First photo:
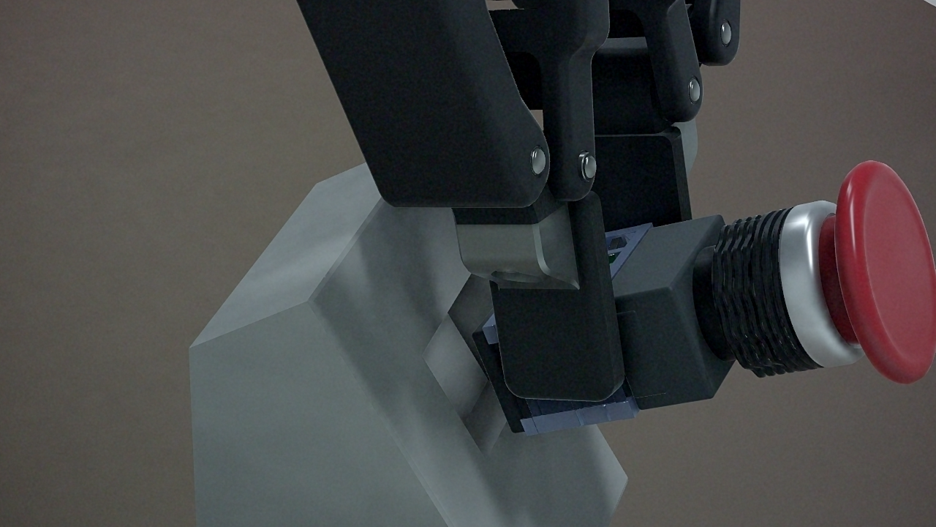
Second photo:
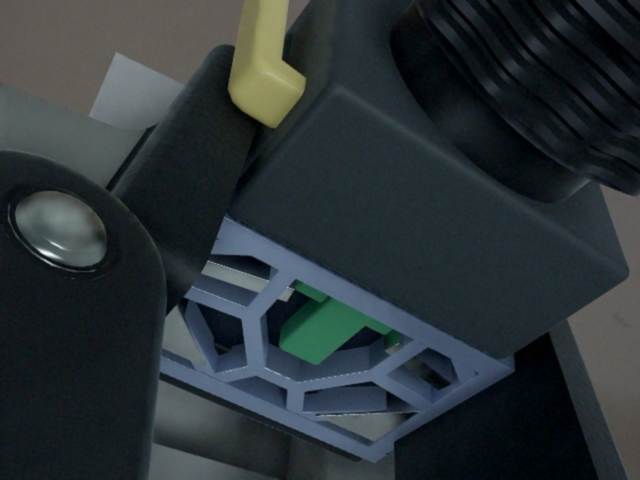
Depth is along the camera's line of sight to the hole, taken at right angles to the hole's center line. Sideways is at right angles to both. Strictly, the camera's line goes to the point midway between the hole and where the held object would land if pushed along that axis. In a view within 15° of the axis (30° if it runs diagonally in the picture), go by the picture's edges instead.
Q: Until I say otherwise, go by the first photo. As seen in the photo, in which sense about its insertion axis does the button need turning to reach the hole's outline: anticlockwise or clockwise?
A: anticlockwise

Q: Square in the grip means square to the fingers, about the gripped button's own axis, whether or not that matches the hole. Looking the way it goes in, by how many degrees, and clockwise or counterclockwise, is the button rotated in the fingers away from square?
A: It's rotated 8° counterclockwise away from square.

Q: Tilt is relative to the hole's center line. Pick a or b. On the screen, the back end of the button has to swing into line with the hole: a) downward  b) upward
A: b
